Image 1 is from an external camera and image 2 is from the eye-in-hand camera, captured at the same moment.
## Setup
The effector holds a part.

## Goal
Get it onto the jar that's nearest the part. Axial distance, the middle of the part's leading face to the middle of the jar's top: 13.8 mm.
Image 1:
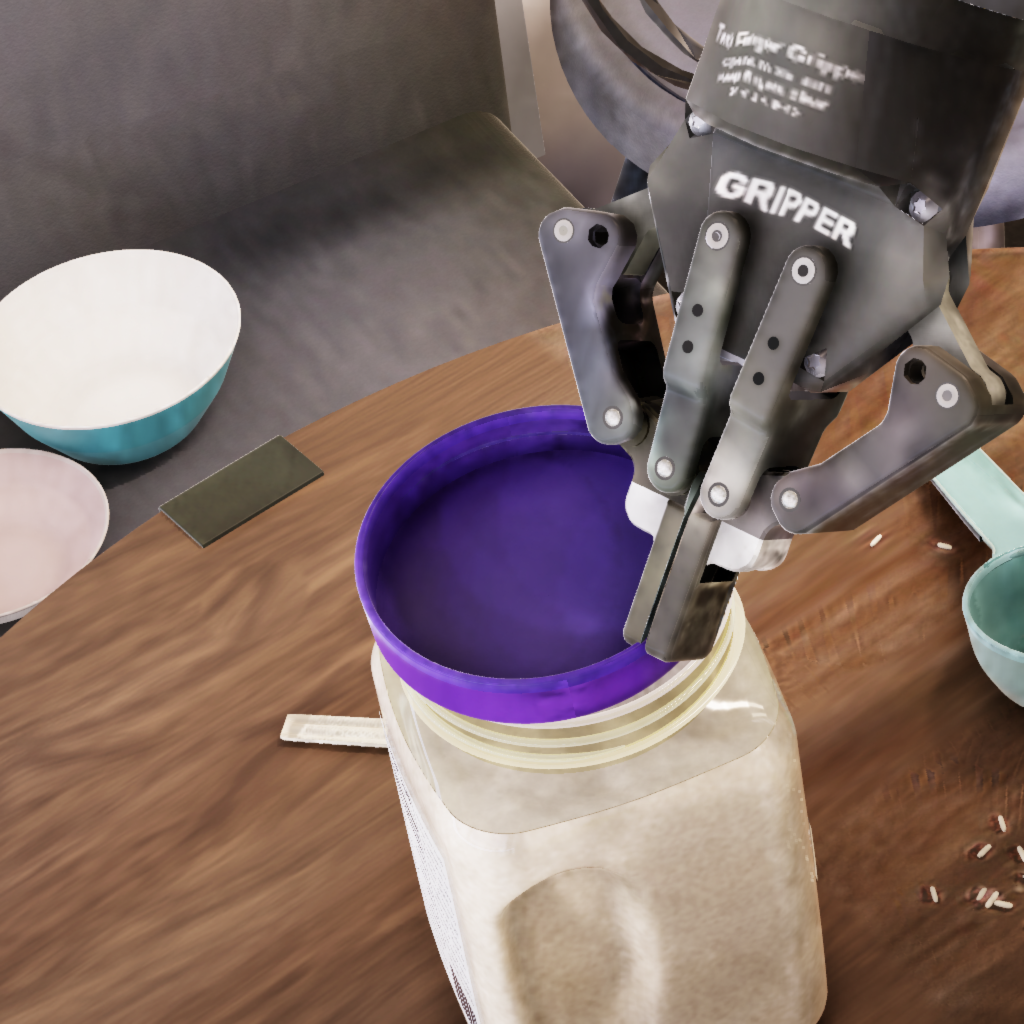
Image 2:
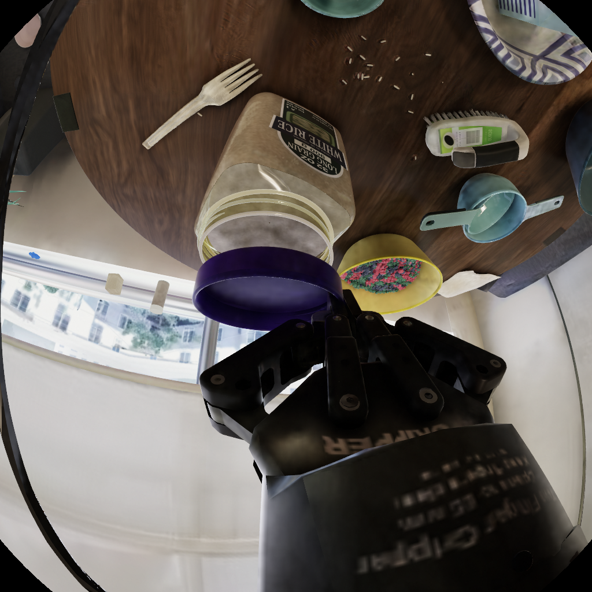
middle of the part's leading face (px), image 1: [545, 583]
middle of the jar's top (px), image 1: [562, 598]
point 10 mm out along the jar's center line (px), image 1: [557, 570]
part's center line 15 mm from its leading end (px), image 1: [536, 544]
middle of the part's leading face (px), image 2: [269, 285]
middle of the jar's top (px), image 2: [265, 261]
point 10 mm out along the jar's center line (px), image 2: [263, 274]
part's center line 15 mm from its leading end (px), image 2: [268, 307]
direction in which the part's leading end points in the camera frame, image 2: [0.00, -0.92, 0.40]
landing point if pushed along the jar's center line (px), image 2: [270, 268]
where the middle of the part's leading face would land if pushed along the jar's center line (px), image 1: [552, 621]
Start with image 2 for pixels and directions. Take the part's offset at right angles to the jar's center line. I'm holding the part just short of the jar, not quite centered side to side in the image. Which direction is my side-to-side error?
Rightward.
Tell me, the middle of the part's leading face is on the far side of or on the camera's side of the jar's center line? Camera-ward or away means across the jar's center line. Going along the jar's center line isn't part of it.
far side
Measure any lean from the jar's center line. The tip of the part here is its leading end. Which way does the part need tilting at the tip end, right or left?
Right
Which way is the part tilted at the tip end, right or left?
Left
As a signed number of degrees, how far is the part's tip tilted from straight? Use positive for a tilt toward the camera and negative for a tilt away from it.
+4°
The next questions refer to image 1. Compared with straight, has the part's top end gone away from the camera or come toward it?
Toward
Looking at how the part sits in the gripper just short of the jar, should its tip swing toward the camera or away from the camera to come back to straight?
Its tip should swing 4° toward the camera.
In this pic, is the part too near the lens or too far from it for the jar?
Too near
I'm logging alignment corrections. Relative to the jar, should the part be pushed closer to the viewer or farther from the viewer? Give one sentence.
It should be pushed farther from the viewer.
